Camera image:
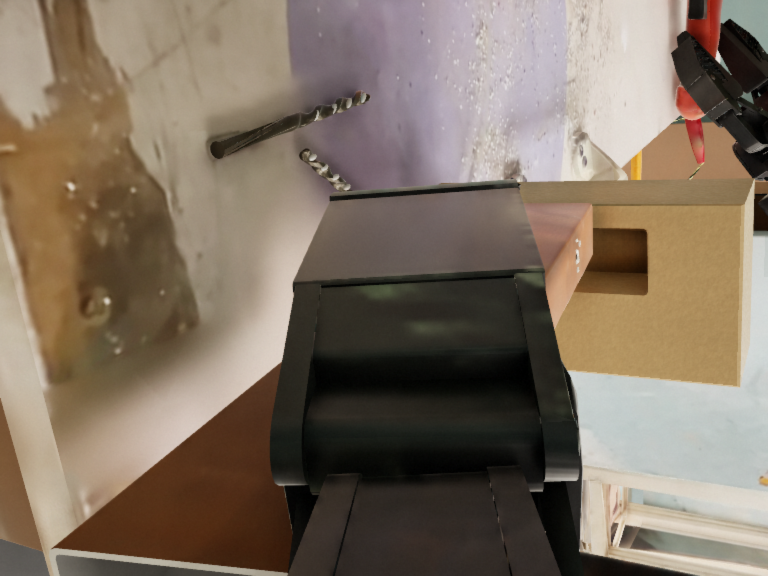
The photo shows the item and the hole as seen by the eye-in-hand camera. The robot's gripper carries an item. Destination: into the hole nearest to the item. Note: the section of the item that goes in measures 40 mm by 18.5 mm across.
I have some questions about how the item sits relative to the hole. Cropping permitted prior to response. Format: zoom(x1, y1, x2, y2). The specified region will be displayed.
zoom(340, 70, 700, 430)
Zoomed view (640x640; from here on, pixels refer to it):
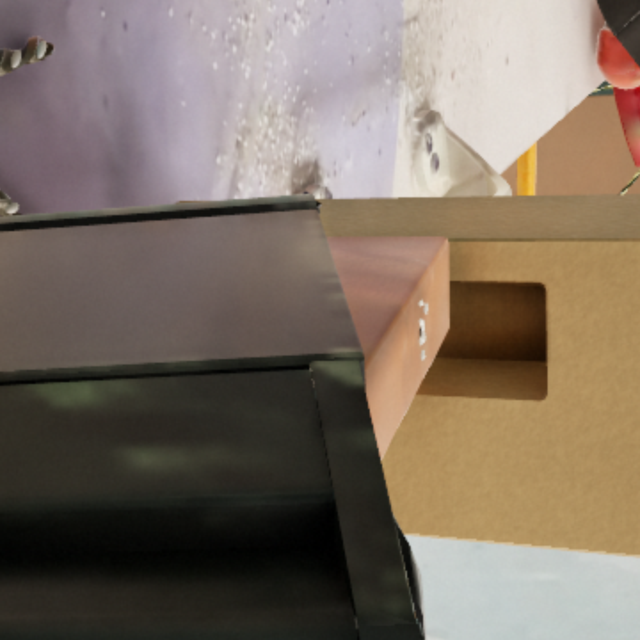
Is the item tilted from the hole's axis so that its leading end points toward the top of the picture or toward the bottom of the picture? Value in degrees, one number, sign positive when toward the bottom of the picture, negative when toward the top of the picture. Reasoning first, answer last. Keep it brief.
Leading end at (341, 284)
10 mm back along its center line: (330, 298)
If it were straight, that would be at (325, 298)
The difference has a component of 1.2 px toward the top of the picture
At about 5.2 px/mm, that's 1.2 / 5.2 = 0.2 mm
Its back end leans asin(0.2 / 10) = 1° that way, so its leading end points toward the bottom of the picture
Answer: +1
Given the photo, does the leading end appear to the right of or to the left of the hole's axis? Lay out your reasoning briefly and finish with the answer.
Leading end at (341, 284), hole at (426, 338)
Gap along the axis ≈ 5.2 mm
Pushed straight in, it lands at (349, 277)
Its miss has a component of 81.6 px to the left
Scale that way ≈ 5.16 px/mm
Offset = 81.6 / 5.16 = 15.8 mm
Answer: Left
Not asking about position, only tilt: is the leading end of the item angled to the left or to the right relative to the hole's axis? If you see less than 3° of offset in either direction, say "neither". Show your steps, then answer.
Leading end at (341, 284)
10 mm back along its center line: (330, 298)
If it were straight, that would be at (325, 298)
The difference has a component of 5.2 px to the right
At about 5.28 px/mm, that's 5.2 / 5.28 = 1.0 mm
Its back end leans asin(1.0 / 10) = 6° that way, so its leading end points to the left
Answer: Left
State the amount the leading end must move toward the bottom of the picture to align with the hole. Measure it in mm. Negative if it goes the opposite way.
+10.0
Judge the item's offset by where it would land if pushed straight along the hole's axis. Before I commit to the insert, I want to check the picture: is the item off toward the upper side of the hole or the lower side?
It's off toward the upper side in the picture.
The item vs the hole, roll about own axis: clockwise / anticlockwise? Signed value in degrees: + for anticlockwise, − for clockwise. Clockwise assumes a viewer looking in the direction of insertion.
-1
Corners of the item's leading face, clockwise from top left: (237, 237), (448, 236), (449, 333), (242, 329)
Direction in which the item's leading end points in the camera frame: [0.37, -0.31, 0.88]
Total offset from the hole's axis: 18.7 mm
